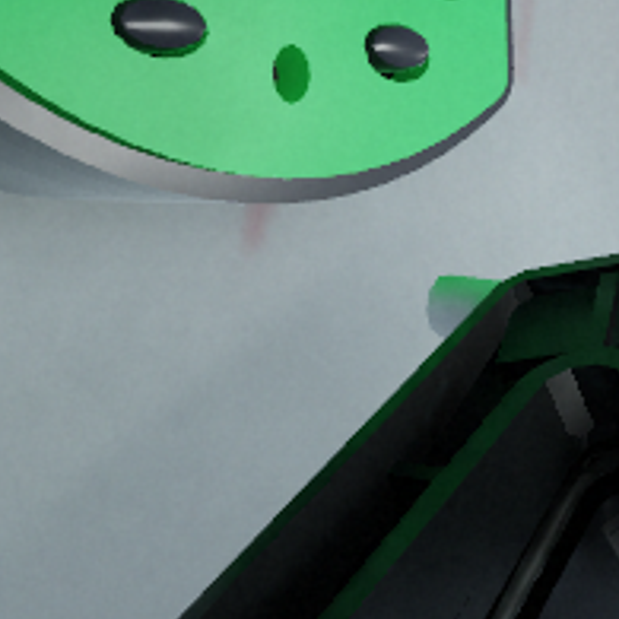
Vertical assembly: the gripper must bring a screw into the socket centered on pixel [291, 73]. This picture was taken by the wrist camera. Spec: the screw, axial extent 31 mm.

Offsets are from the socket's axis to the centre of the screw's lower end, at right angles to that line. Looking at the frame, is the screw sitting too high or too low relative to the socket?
Too low
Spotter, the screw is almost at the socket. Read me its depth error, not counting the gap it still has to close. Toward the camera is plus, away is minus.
+1 mm
